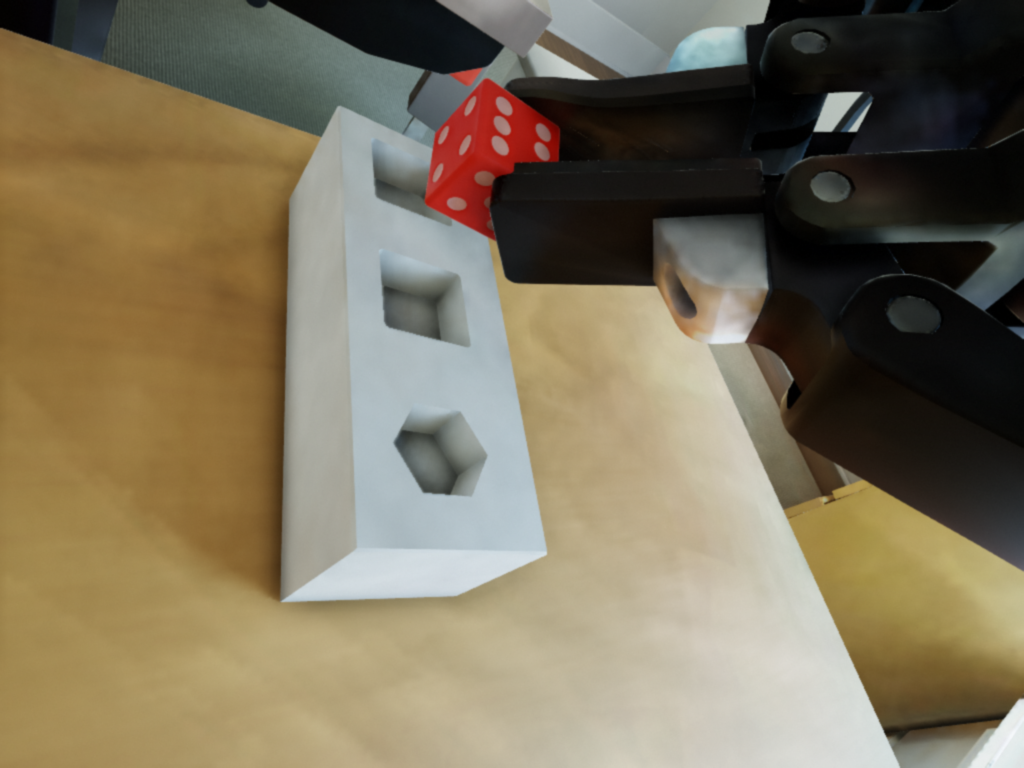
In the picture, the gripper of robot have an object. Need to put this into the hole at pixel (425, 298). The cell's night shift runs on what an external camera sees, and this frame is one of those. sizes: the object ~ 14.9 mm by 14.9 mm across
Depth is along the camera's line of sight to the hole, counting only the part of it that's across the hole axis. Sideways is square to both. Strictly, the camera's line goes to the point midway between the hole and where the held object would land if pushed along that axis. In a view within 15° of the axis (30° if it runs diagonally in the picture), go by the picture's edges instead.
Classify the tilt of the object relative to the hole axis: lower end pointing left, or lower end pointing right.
left
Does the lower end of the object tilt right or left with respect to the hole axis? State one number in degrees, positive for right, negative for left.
-7.0
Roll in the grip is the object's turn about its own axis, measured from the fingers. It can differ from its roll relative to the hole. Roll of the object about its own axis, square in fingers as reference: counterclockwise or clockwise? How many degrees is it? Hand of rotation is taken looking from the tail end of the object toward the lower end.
1.0° counterclockwise
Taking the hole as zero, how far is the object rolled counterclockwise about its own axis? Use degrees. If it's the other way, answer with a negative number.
-6.7
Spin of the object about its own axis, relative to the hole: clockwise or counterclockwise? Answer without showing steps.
clockwise
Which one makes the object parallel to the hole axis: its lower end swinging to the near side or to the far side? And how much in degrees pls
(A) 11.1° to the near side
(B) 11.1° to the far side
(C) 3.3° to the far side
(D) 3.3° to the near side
A
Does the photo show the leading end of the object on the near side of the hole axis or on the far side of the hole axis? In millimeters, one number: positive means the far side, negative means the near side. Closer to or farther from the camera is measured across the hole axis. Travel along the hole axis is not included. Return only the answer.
9.0
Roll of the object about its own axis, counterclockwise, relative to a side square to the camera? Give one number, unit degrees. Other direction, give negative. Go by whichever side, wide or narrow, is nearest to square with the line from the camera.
30.1
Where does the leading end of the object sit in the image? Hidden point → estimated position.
(466, 189)
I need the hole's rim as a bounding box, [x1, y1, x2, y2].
[378, 247, 471, 348]
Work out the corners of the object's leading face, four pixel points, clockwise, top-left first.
(433, 132), (505, 175), (499, 245), (421, 205)
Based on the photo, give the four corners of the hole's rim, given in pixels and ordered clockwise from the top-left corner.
(378, 247), (460, 274), (471, 348), (384, 326)
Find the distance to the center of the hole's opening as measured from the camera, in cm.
10.7 cm
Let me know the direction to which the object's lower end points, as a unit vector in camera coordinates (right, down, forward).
[-0.61, 0.26, 0.75]
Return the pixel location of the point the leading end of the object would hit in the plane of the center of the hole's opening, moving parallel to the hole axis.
(418, 250)
